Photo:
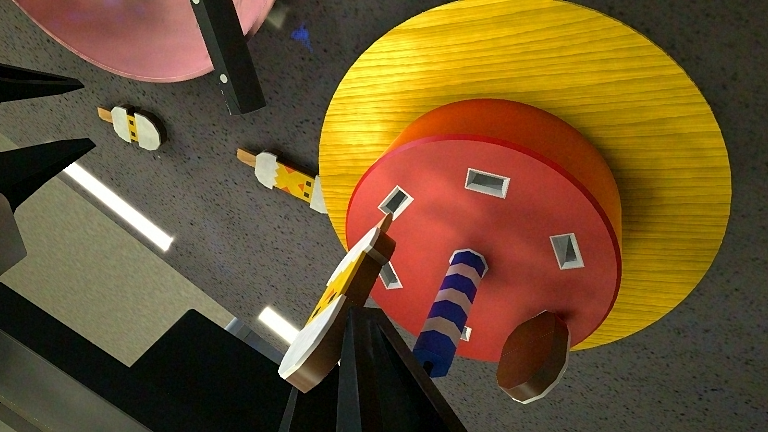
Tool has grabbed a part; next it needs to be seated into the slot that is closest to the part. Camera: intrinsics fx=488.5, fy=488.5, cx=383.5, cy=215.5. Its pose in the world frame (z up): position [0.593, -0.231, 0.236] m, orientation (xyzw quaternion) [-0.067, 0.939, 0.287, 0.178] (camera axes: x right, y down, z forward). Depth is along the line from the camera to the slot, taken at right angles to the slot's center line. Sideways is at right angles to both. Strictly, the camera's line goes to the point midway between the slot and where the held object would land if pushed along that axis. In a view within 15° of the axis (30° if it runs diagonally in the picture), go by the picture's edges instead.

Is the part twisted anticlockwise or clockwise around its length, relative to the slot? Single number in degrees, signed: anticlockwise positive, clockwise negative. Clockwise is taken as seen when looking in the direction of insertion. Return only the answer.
-2

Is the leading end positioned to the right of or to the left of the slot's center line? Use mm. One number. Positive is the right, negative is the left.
0

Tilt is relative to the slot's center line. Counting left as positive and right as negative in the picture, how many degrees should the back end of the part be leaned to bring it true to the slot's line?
5°

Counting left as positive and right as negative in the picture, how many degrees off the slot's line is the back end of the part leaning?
-5°

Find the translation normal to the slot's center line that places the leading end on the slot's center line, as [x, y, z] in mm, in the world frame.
[0.4, 0.0, 0.0]

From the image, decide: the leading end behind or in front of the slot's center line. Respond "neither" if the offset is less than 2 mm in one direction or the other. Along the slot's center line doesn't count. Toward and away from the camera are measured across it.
neither

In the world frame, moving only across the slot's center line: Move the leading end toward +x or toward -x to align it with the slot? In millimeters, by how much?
0 mm

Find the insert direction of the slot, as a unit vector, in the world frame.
[0.00, 0.00, -1.00]

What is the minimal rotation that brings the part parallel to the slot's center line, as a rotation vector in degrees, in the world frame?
[2, 4, 0]

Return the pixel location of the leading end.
(385,218)

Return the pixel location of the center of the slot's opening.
(395,203)

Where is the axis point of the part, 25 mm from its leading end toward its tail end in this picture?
(361,263)

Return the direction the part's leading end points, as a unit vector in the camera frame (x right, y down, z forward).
[0.30, -0.56, 0.77]

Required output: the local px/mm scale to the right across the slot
2.7

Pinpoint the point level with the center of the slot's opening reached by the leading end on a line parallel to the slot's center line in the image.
(396,203)

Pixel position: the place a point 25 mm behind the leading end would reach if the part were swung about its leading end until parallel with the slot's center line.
(356,259)
